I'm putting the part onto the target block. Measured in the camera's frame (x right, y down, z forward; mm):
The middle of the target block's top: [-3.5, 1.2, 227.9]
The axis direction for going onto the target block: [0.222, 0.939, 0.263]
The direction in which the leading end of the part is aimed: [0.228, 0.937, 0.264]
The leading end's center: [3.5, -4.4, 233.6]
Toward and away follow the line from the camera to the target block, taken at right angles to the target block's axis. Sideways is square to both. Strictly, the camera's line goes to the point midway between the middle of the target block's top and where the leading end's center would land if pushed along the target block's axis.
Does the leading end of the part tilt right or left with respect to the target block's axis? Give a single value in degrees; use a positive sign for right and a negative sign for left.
0.3
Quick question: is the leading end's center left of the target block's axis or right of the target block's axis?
Right
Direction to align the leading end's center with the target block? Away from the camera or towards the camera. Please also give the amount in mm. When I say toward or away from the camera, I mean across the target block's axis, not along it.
Towards, 6.6 mm
